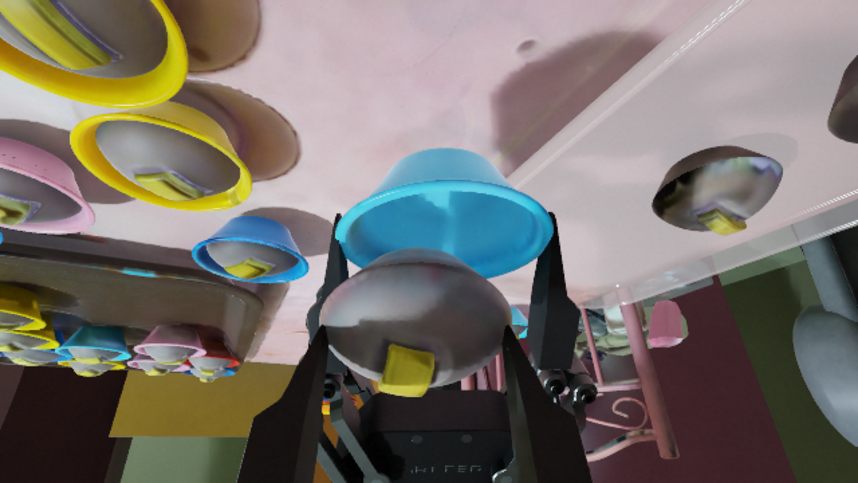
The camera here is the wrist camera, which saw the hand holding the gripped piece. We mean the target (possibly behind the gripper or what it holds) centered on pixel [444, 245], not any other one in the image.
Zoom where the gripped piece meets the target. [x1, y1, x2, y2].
[240, 20, 700, 480]
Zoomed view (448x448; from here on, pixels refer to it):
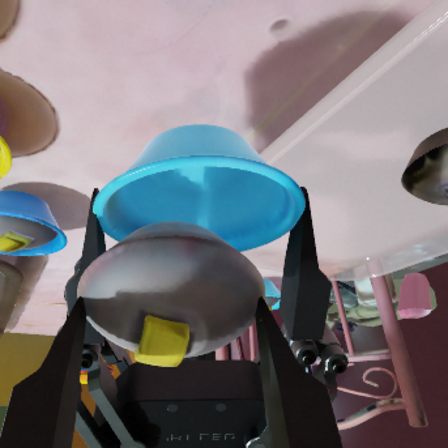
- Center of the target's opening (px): (199,219)
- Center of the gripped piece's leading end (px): (173,259)
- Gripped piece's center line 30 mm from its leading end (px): (172,332)
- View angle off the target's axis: 63.9 degrees
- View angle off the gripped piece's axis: 49.4 degrees
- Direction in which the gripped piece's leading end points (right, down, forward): [-0.01, -0.69, 0.73]
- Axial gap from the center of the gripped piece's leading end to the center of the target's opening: 12.6 mm
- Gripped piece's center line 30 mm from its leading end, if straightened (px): (174,343)
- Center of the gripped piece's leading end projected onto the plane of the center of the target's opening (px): (173,228)
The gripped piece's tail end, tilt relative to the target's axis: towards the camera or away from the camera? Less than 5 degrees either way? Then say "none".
Towards
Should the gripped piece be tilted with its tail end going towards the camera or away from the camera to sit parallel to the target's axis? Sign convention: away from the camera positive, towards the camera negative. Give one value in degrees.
20.0
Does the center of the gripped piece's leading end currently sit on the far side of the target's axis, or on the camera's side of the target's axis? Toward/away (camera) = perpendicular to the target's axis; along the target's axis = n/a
Far side
